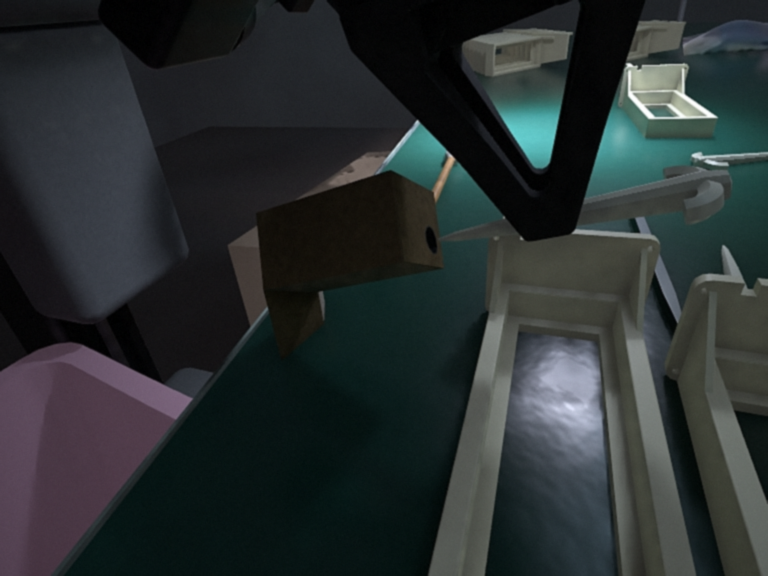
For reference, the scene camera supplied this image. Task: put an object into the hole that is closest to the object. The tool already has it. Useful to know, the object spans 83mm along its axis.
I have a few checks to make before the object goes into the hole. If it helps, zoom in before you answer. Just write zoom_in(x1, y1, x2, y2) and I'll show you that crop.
zoom_in(390, 180, 530, 320)
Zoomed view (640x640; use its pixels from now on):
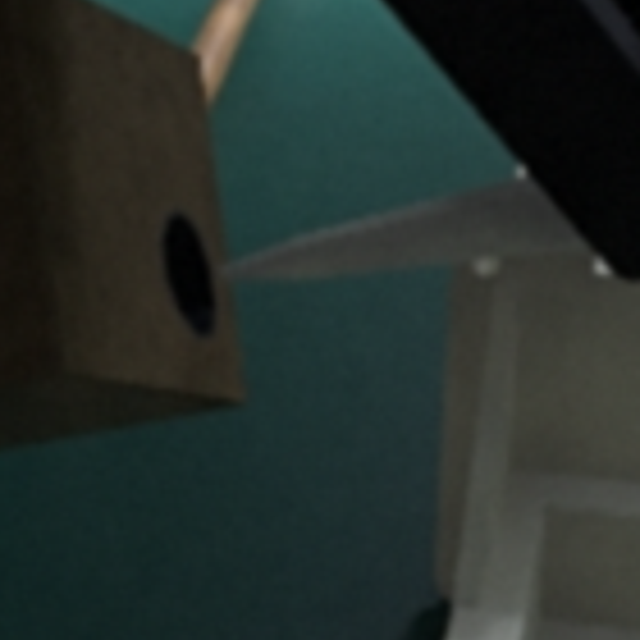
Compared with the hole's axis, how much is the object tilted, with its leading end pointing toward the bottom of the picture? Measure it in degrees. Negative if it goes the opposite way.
-1
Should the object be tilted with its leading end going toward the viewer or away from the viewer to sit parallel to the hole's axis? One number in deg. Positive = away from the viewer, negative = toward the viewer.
2
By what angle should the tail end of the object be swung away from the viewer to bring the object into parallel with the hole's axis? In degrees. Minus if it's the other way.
-2
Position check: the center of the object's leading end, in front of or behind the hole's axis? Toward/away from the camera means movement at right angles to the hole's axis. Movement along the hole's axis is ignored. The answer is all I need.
Behind
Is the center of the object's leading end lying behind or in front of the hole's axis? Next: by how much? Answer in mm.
Behind, 1.6 mm
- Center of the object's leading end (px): [221, 273]
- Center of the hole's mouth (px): [190, 276]
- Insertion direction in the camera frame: [-0.86, 0.15, 0.49]
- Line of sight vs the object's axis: 71°
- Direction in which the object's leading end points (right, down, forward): [-0.88, 0.13, 0.46]
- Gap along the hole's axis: 1.9 mm
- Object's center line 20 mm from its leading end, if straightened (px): [478, 217]
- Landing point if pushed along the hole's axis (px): [198, 278]
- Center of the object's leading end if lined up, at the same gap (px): [213, 271]
